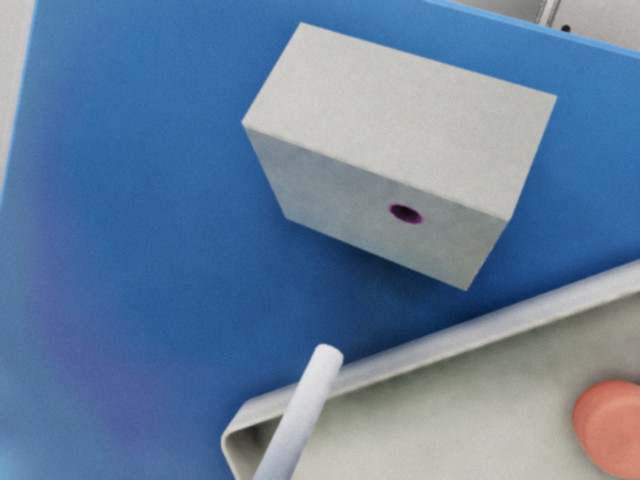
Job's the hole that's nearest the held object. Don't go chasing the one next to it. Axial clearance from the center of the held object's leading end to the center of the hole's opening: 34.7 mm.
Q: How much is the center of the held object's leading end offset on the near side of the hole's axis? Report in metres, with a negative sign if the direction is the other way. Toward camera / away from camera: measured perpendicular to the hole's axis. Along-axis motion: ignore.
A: 0.0041
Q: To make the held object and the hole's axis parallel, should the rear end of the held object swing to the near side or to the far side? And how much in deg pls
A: 13 degrees to the far side
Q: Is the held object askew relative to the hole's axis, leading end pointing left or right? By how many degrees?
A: 0 degrees
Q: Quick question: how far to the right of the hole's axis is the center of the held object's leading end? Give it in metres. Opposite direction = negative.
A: -0.0024
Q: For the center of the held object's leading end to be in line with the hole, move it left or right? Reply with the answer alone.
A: Right
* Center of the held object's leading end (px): [331, 349]
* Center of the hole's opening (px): [405, 214]
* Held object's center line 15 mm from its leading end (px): [299, 421]
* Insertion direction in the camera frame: [0.43, -0.86, 0.27]
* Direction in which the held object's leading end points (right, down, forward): [0.42, -0.77, 0.48]
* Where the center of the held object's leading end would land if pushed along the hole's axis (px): [399, 203]
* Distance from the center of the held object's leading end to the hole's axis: 0.0048 m
